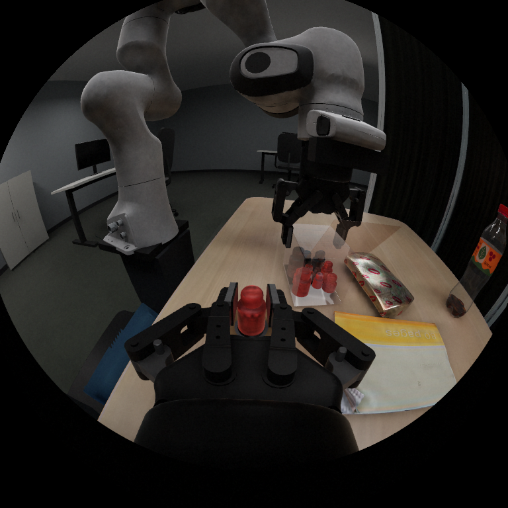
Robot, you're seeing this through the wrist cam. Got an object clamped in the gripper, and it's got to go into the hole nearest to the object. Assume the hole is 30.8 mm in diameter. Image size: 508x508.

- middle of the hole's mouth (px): [251, 326]
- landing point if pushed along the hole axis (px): [251, 329]
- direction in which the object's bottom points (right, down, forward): [-0.02, 0.84, 0.54]

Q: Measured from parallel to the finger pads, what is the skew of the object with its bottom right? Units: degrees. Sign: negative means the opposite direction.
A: 0.8
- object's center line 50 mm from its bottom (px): [252, 293]
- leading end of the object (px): [251, 325]

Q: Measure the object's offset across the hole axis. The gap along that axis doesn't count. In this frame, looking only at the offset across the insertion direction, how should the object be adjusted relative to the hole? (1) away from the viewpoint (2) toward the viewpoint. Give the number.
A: 1

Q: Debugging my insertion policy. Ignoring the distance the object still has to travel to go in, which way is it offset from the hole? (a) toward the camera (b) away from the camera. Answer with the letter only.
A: a
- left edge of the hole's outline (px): [237, 326]

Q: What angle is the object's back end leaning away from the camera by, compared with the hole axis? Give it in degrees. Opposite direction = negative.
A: 0.2
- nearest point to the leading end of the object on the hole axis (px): [251, 322]
